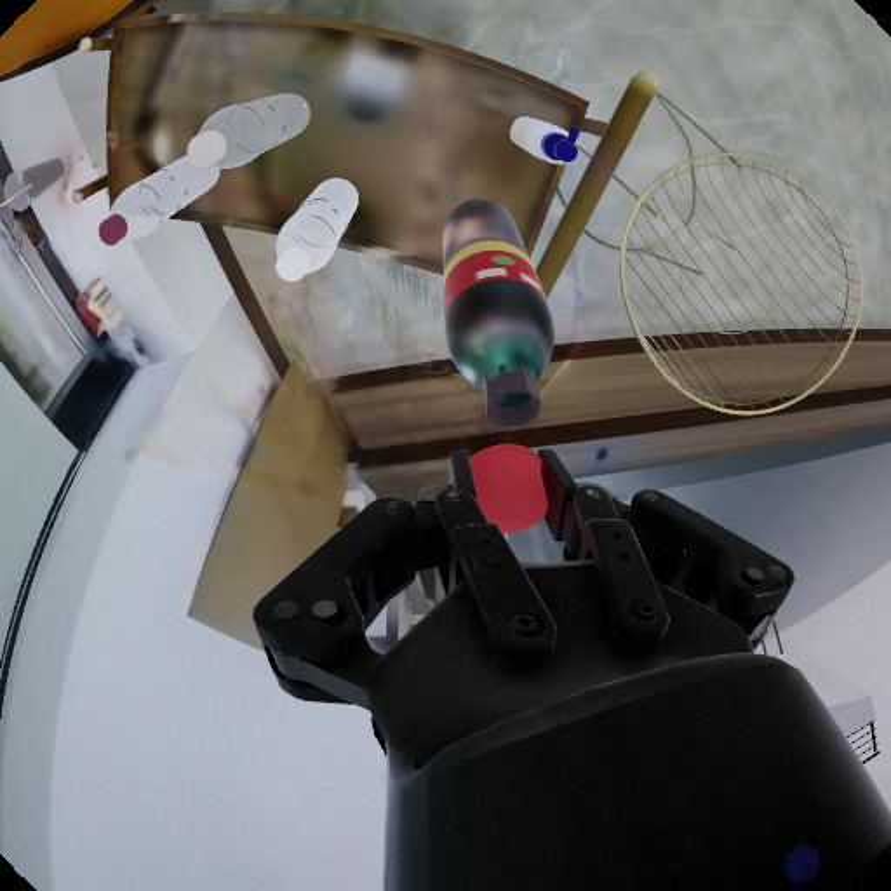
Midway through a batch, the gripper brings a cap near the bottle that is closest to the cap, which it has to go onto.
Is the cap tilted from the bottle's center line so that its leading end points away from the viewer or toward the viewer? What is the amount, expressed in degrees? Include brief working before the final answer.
Leading end at (502, 471)
20 mm back along its center line: (508, 512)
If it were straight, that would be at (507, 514)
The difference has a component of 1.9 px toward the viewer
At about 1.3 px/mm, that's 1.9 / 1.3 = 1.5 mm
Its rear end leans asin(1.5 / 20) = 4° that way, so its leading end points away from the viewer
=> away, 4°
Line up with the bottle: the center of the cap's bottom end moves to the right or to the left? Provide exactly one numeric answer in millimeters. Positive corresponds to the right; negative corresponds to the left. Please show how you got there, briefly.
Leading end at (502, 471), bottle at (513, 409)
Gap along the axis ≈ 33.7 mm
Pushed straight on, it lands at (494, 411)
Its miss has a component of 18.6 px to the left
Scale that way ≈ 2.18 px/mm
Offset = 18.6 / 2.18 = 8.5 mm
=> 8.5
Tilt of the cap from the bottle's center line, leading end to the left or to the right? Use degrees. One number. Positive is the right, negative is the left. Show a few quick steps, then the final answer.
Leading end at (502, 471)
20 mm back along its center line: (508, 512)
If it were straight, that would be at (507, 514)
The difference has a component of 1.2 px to the right
At about 2.65 px/mm, that's 1.2 / 2.65 = 0.5 mm
Its rear end leans asin(0.5 / 20) = 1° that way, so its leading end points to the left
=> -1
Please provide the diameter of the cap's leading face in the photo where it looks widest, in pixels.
81 px
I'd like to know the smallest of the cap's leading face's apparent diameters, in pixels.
51 px
